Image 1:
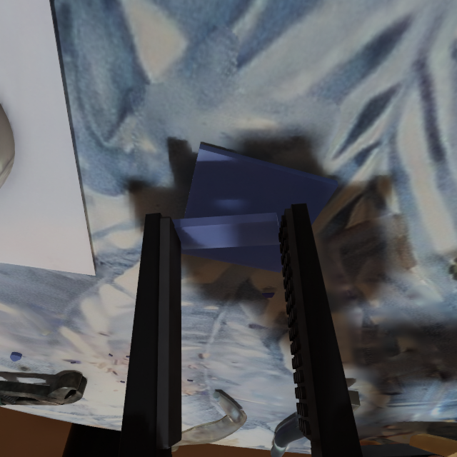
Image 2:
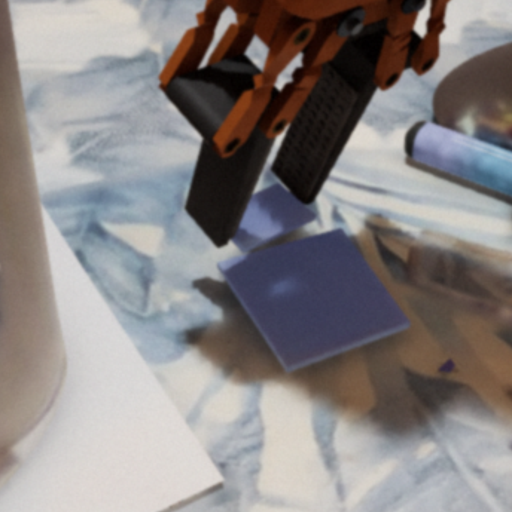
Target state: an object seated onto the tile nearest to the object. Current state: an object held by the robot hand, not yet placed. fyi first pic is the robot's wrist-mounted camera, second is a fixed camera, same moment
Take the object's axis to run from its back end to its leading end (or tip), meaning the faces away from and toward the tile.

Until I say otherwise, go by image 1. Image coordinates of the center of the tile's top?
[248, 221]

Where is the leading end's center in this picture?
[229, 228]

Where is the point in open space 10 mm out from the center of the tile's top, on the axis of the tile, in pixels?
[247, 238]

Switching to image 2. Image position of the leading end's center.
[263, 219]

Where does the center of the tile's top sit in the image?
[314, 290]

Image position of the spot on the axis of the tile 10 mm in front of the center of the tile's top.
[314, 271]

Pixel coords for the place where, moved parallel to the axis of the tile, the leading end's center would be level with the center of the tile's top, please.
[264, 267]

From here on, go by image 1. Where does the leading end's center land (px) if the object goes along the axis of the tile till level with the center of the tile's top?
[233, 180]

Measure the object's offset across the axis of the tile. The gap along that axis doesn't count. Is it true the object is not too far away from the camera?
Yes

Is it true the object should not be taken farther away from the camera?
No

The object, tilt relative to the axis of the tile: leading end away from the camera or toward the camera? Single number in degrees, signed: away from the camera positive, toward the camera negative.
-17

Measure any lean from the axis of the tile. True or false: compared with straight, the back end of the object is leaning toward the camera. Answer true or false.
false

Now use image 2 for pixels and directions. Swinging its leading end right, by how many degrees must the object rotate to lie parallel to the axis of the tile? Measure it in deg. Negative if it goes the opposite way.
16

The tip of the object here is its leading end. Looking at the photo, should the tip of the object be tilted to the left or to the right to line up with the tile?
To the right.

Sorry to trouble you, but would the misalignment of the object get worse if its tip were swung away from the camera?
Yes

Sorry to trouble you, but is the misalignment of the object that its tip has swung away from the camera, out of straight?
Yes
